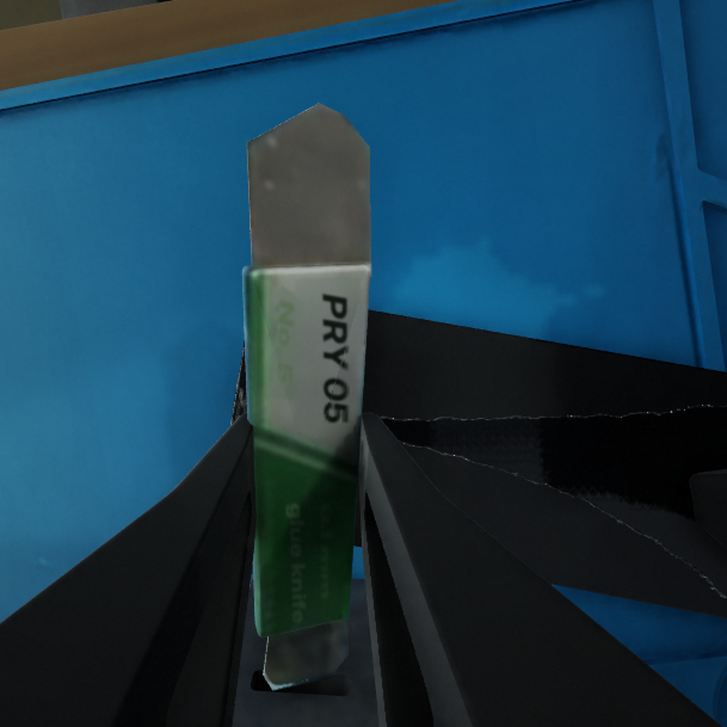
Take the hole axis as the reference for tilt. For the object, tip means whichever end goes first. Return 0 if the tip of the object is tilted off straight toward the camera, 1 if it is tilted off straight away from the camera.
1
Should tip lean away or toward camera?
toward
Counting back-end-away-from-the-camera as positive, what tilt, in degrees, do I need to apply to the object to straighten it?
14 degrees
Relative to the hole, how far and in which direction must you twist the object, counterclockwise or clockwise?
Twist it 22° clockwise.
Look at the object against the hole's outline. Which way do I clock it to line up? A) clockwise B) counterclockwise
A
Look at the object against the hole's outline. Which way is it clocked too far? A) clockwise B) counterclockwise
B
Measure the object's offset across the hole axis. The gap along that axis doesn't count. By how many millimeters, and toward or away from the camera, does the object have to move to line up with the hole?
2 mm away from the camera.
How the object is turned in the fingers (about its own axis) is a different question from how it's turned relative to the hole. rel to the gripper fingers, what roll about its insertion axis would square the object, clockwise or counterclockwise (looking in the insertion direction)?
clockwise
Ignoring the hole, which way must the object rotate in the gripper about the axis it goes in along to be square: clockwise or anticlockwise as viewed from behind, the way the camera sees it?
clockwise
